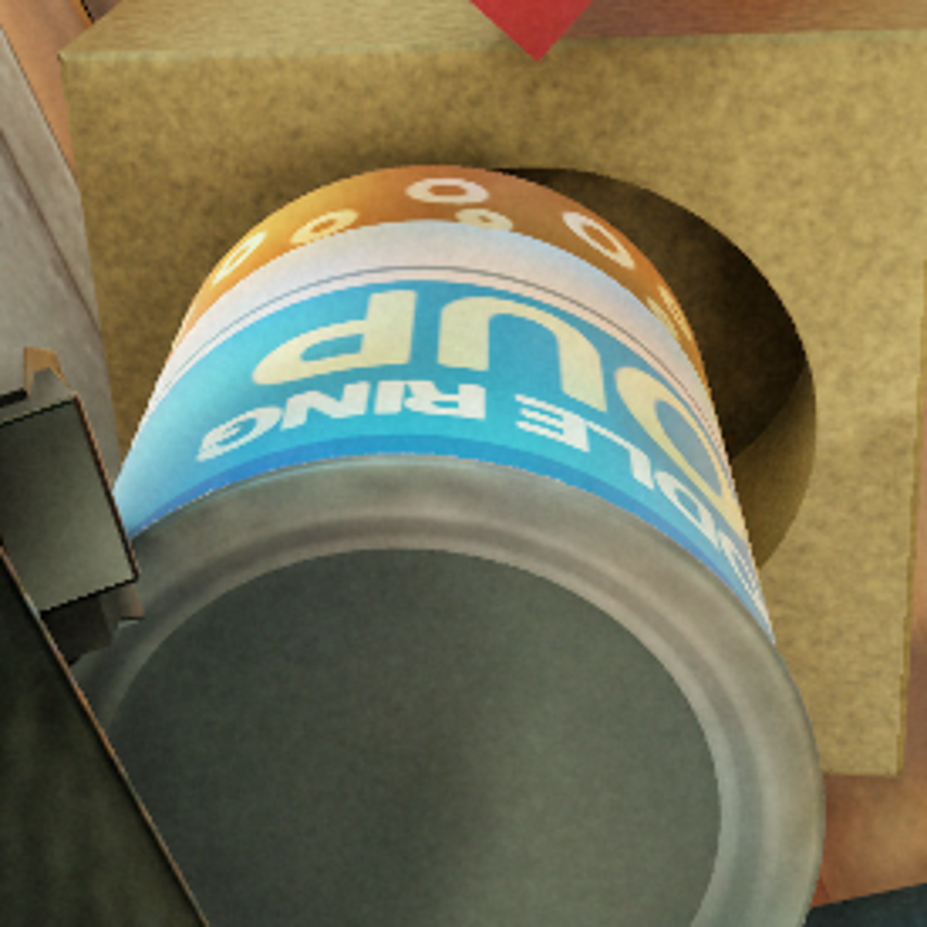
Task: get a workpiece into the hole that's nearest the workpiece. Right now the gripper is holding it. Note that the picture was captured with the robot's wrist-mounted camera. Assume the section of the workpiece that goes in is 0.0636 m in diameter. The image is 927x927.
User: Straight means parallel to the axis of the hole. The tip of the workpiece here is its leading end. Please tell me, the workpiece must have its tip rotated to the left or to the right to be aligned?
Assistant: To the right.

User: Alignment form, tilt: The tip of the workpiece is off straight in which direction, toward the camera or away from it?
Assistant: The tip is off straight by 5° away from the camera.
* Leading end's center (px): [433, 428]
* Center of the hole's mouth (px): [540, 424]
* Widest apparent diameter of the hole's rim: 540 px
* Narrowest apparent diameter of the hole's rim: 477 px
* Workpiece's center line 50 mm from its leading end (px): [418, 642]
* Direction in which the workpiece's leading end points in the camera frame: [0.07, -0.42, 0.90]
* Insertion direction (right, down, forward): [0.21, -0.46, 0.86]
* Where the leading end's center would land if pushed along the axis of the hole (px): [448, 391]
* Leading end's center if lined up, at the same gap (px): [529, 463]
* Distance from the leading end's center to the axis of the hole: 11.9 mm
